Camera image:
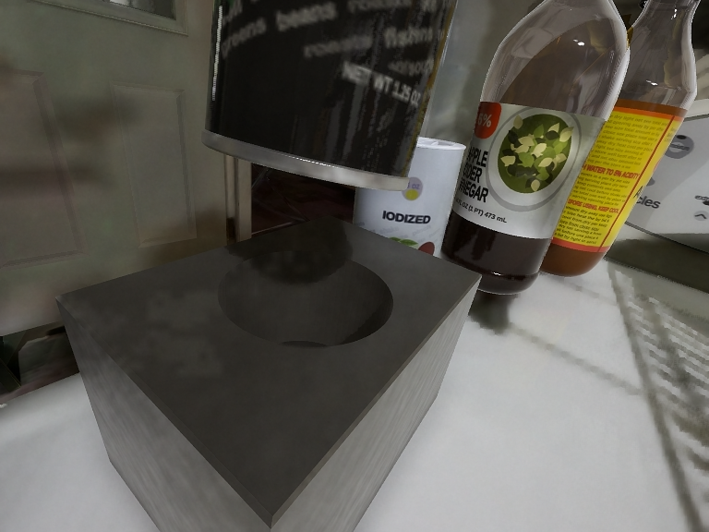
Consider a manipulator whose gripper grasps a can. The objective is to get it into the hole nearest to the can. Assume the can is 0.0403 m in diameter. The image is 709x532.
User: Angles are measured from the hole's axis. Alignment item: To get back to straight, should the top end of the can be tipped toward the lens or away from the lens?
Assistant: The top end should be tipped 7° toward the lens.
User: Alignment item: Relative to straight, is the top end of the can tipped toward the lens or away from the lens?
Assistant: The top end is tipped 7° away from the lens.
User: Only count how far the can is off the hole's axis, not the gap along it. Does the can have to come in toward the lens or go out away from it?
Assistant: out
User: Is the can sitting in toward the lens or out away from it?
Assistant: in
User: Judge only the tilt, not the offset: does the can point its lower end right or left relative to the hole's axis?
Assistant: left
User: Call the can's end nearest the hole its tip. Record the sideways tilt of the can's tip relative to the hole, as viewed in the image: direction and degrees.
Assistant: Left, 6°
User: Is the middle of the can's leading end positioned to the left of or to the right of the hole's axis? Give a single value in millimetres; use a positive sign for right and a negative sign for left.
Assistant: -2.3
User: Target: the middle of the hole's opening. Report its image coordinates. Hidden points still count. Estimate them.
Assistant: [309, 288]
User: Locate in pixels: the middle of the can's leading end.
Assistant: [310, 165]
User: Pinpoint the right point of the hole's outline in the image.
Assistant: [391, 294]
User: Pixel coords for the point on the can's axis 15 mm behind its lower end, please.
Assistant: [324, 84]
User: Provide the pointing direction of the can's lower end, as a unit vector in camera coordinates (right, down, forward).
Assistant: [-0.23, 0.91, 0.34]
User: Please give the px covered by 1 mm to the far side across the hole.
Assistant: 2.1
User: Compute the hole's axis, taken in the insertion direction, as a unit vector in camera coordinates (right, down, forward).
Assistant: [-0.14, 0.88, 0.46]
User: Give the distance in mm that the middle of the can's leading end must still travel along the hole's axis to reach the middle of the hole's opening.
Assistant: 30.9 mm
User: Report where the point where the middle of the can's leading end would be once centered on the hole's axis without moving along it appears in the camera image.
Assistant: [321, 164]
